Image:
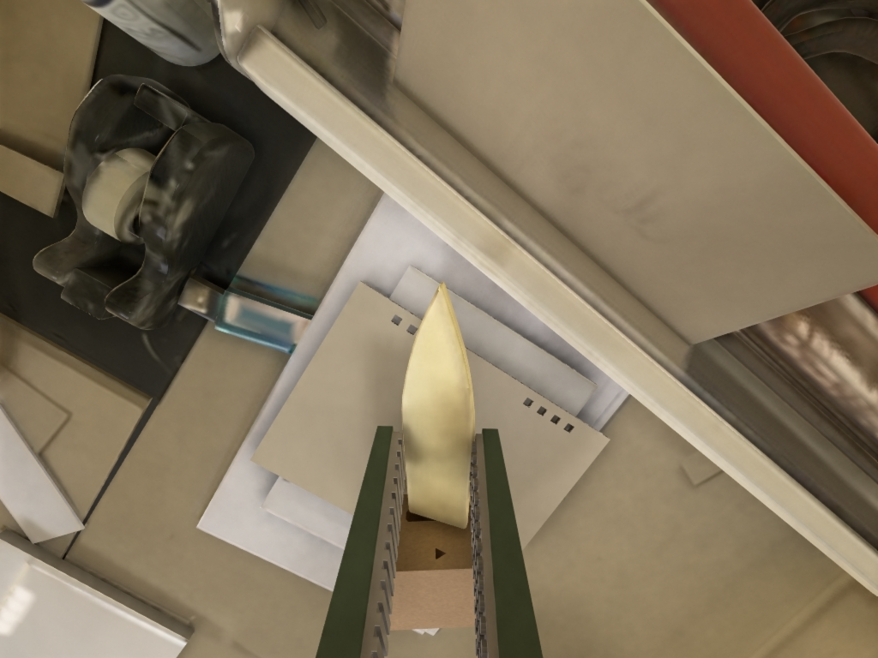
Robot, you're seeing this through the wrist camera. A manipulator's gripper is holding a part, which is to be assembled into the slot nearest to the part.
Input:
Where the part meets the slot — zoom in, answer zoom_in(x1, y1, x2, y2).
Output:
zoom_in(280, 270, 550, 540)
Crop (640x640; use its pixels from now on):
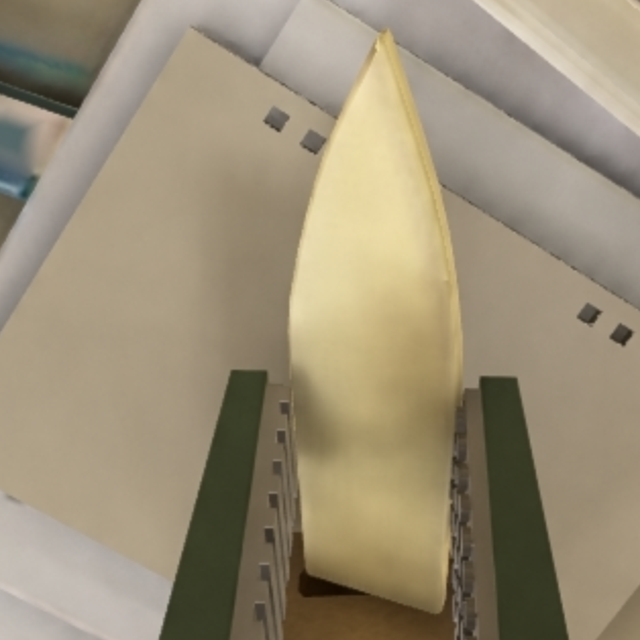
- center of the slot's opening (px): [374, 580]
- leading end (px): [374, 586]
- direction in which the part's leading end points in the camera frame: [0.00, 0.83, 0.56]
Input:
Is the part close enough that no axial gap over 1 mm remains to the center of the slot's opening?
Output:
yes
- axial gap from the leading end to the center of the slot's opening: 0.6 mm
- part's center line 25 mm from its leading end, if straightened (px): [371, 479]
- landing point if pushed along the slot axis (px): [374, 589]
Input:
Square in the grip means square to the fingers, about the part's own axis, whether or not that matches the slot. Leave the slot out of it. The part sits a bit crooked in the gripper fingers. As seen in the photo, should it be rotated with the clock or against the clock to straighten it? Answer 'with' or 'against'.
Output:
against
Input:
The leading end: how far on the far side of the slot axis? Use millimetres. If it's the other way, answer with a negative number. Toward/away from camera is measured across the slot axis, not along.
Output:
-1.6
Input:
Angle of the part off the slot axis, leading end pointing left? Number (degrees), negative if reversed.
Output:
+1
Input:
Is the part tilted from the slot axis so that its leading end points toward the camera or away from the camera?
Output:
away
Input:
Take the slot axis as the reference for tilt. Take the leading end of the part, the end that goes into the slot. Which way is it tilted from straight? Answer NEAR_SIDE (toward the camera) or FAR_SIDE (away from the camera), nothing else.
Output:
FAR_SIDE
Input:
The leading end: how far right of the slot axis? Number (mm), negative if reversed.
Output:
0.0
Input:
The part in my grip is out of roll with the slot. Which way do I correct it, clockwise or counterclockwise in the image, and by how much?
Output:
Counterclockwise, by 20°.
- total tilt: 4°
